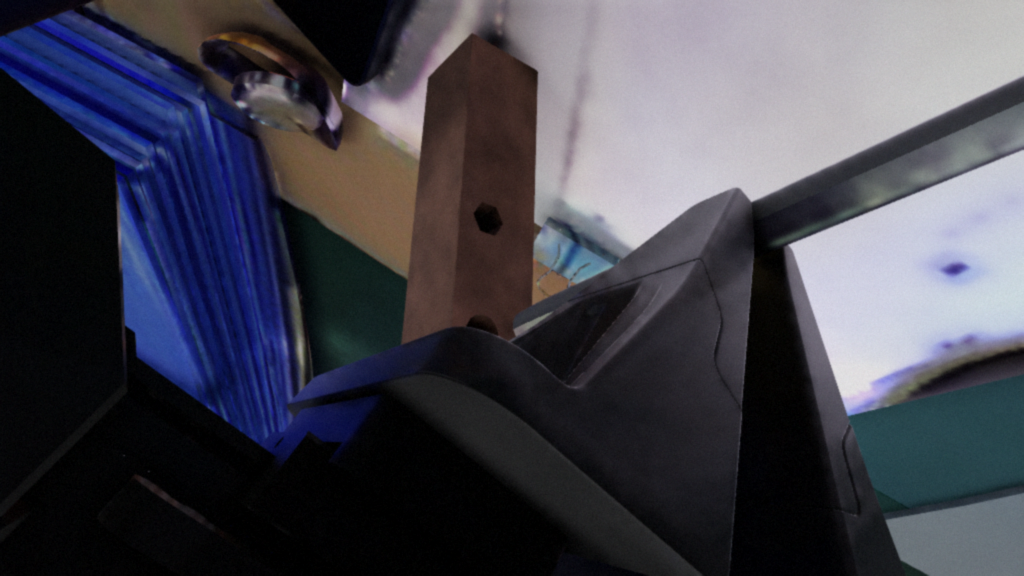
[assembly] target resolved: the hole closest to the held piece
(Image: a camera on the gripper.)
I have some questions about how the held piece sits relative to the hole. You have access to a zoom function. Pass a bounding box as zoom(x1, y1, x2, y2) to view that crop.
zoom(450, 280, 570, 400)
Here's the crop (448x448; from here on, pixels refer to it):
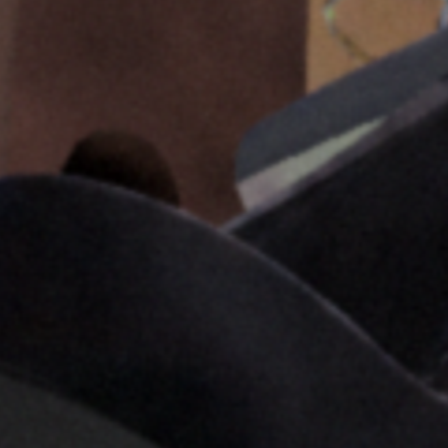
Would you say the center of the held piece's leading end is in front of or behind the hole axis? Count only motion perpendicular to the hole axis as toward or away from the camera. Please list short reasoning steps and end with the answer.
Leading end at (278, 185), hole at (120, 199)
Gap along the axis ≈ 17.6 mm
Pushed straight in, it lands at (137, 226)
Its miss has a component of 8.6 px away from the viewer
Scale that way ≈ 10.26 px/mm
Offset = 8.6 / 10.26 = 0.8 mm
So: behind
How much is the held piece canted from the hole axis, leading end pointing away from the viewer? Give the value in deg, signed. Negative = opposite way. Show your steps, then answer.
If it were straight, the held piece would be seen about 41° from end-on
It's seen about 41° from end-on
Its back end leans 41 - 41 = 0°
So: 0
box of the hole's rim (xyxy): [59, 128, 178, 272]
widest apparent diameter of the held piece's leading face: 131 px
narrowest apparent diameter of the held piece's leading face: 99 px
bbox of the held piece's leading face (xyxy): [225, 122, 330, 249]
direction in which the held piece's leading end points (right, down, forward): [-0.58, 0.31, 0.75]
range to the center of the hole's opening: 16.8 cm
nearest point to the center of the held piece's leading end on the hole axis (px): (260, 156)
